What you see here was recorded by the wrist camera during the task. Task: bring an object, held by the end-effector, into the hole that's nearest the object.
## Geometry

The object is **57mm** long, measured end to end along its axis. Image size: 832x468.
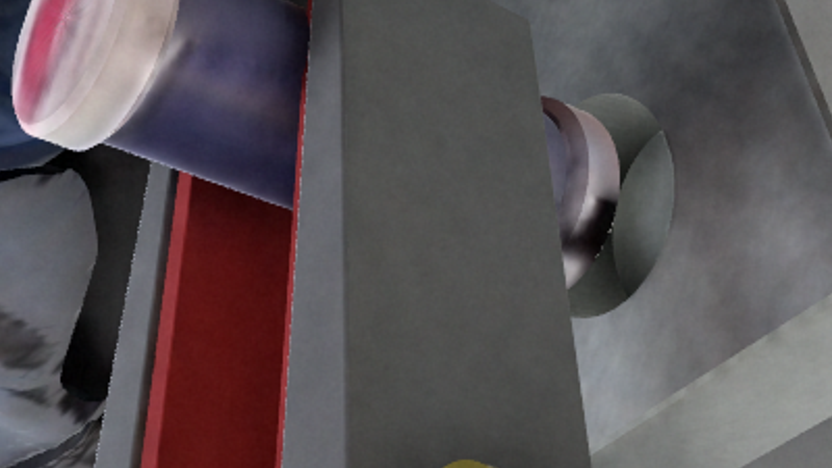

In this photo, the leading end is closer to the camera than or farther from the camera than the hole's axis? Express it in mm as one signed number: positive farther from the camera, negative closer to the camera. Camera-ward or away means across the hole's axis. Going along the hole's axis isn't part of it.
-8
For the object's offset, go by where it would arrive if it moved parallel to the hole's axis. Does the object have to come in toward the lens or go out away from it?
out
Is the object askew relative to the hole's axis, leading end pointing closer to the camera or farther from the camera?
Farther
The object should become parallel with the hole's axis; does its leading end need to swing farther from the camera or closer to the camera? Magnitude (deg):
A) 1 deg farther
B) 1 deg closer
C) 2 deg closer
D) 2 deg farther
C
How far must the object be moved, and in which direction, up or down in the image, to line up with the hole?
1 mm up
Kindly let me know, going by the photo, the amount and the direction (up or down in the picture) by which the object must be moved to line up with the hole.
Up, 1 mm
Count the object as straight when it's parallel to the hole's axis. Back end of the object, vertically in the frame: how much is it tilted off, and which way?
5°, up
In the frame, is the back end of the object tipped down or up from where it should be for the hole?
up
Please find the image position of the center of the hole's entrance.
[592, 204]
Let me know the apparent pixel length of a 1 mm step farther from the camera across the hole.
5.6
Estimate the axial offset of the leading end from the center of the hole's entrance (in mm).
13 mm
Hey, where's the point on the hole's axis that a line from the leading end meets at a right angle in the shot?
[505, 188]
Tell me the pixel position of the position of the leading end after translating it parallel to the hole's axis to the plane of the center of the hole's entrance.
[638, 222]
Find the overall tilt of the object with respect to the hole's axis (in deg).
5 deg
